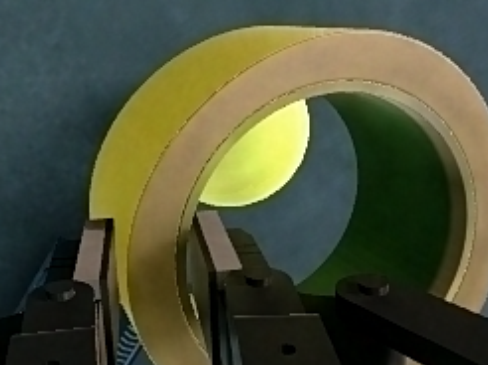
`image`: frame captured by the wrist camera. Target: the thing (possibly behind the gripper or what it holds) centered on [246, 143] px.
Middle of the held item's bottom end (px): (251, 191)
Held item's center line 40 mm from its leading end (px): (315, 232)
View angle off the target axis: 18 degrees
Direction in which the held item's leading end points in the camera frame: [-0.24, -0.20, 0.95]
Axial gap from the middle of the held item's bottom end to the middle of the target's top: 31.2 mm
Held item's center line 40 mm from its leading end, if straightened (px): (290, 234)
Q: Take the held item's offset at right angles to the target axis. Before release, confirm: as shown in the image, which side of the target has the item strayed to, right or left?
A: Left
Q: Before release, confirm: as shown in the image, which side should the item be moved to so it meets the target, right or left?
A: Right
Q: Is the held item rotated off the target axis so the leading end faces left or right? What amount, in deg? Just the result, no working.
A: Left, 10 degrees
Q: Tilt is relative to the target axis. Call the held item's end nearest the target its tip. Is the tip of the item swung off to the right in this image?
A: No.
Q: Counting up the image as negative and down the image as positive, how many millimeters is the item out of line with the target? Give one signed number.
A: +8.9 mm
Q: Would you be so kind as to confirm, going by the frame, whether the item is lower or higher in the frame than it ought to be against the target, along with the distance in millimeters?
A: Lower, 8.9 mm
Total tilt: 10 degrees
